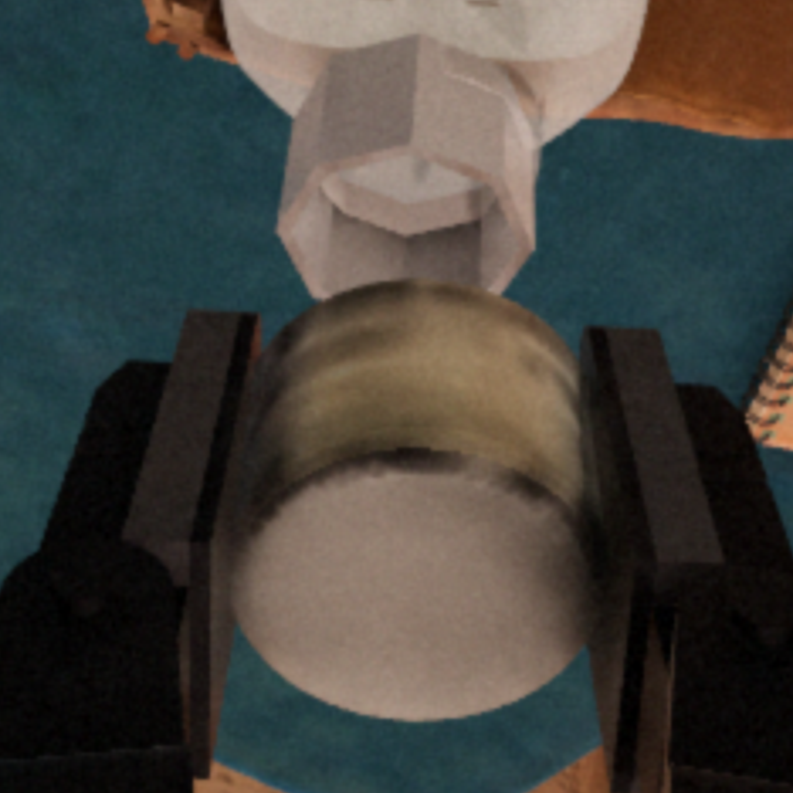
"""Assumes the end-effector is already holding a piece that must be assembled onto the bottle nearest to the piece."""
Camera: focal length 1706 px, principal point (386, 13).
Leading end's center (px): (417, 420)
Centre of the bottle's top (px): (405, 239)
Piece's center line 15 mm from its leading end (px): (417, 539)
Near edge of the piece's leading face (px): (424, 277)
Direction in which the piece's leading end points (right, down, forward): [0.02, -0.46, 0.89]
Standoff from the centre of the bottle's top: 0.023 m
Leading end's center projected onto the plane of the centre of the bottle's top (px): (425, 244)
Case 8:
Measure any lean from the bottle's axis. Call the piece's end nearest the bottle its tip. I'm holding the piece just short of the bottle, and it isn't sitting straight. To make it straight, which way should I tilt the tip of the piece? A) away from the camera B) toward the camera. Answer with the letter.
B
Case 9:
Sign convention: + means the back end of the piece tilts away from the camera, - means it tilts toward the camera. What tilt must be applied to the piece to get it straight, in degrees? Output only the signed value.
+10
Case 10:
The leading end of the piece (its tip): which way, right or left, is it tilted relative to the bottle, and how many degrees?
Left, 2°
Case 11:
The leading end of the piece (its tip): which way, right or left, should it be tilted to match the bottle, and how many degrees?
Right, 2°
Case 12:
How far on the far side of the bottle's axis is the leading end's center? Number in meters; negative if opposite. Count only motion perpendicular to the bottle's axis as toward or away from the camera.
0.001
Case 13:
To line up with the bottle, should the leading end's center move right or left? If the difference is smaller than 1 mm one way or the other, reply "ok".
Left
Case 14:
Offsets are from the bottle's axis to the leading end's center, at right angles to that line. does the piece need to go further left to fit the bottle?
yes
